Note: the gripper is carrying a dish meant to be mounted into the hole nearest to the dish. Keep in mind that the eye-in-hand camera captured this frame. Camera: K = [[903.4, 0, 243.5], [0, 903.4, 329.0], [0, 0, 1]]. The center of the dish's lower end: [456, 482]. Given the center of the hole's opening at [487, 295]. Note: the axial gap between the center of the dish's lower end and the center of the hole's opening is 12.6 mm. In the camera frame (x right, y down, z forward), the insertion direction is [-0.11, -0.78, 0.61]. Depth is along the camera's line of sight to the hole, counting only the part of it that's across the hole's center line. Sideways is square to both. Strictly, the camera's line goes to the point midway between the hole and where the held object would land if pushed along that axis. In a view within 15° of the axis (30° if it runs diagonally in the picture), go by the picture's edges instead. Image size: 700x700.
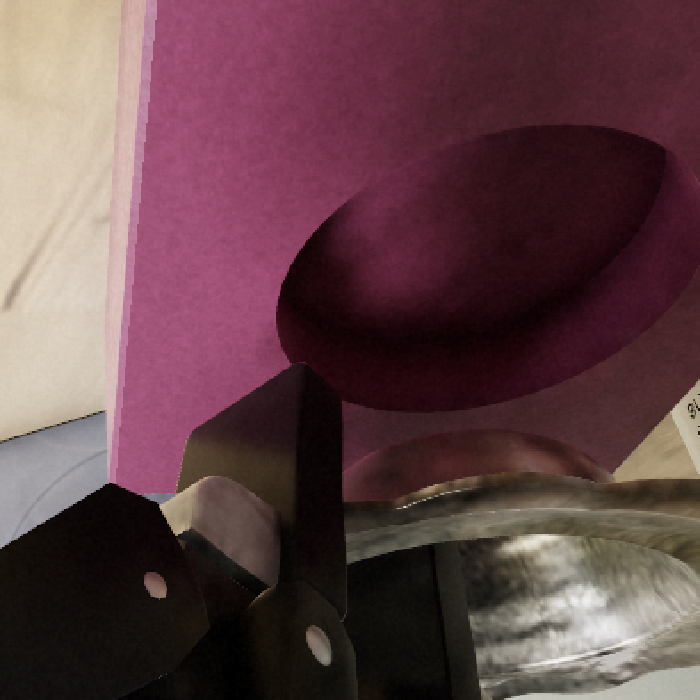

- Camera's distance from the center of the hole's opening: 13.4 cm
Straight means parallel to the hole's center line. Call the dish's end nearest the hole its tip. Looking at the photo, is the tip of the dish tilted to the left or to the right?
To the right.
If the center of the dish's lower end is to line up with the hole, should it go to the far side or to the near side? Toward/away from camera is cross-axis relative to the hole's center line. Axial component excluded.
Near side
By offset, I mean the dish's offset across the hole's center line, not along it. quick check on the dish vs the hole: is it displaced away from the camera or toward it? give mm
away from the camera, 29.3 mm
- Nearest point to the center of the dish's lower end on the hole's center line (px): [513, 365]
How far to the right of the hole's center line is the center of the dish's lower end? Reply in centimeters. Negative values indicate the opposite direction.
-1.31
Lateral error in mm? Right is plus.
-13.1 mm
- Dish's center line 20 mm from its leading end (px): [475, 604]
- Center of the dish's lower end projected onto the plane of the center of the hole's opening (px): [437, 417]
